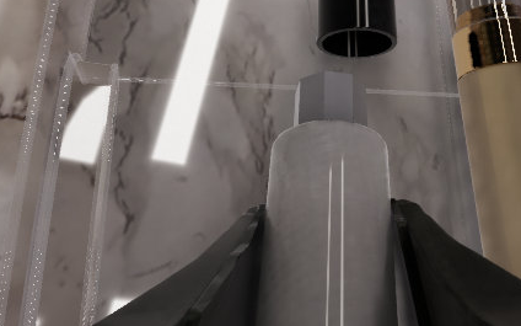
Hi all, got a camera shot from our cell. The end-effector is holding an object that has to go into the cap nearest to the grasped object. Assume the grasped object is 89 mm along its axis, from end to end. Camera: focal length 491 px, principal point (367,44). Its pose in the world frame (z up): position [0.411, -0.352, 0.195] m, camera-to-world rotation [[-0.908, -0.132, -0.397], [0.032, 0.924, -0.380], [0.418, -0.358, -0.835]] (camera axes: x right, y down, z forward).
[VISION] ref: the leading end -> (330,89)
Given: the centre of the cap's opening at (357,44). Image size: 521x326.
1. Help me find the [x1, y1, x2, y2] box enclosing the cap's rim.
[322, 30, 392, 56]
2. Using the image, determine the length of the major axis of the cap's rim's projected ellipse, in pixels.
70 px
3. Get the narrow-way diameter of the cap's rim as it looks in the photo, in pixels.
27 px
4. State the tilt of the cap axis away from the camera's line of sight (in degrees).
68°
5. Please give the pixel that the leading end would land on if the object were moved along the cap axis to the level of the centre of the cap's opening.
(330,39)
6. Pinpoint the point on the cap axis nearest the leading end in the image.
(358,93)
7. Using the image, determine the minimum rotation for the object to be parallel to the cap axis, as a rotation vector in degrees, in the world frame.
[-14, 0, 6]
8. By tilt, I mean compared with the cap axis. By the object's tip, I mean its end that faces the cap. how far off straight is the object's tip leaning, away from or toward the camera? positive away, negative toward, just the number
+15°
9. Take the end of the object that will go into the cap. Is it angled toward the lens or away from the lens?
Away from the lens
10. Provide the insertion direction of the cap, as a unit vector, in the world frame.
[0.00, -1.00, 0.00]
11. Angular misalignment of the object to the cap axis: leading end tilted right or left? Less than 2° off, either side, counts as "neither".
neither
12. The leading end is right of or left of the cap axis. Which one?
Left
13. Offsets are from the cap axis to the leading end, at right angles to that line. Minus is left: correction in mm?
9.1 mm
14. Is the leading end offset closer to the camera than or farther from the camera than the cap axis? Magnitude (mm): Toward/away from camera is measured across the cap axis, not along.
Closer, 4.4 mm
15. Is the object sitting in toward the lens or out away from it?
in
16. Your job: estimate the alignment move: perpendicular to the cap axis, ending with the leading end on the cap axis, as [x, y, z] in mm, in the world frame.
[-10.1, 0.0, -0.6]
